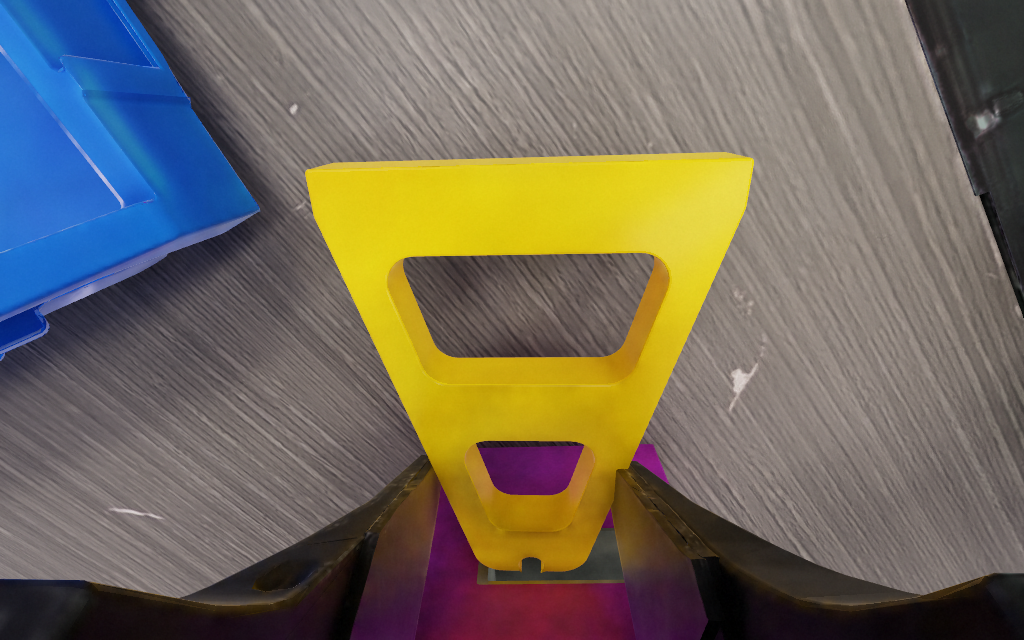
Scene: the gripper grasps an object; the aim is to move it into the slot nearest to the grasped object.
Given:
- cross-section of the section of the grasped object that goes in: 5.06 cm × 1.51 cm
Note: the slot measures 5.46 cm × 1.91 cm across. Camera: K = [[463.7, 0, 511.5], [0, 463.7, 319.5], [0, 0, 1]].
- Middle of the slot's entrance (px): (570, 554)
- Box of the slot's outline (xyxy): [487, 530, 660, 581]
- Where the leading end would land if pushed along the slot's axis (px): (531, 556)

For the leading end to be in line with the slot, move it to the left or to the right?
Right
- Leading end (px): (531, 552)

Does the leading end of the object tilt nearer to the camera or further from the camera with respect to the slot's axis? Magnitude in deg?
Further, 1°

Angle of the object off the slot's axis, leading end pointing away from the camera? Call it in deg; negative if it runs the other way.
1

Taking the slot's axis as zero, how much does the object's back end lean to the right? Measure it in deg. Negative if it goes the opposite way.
1
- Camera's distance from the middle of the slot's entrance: 17.6 cm
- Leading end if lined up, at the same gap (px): (570, 550)
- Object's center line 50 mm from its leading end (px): (529, 431)
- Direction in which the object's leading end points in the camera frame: [0.03, 0.91, 0.41]
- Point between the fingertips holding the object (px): (529, 453)
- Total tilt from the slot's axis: 2°
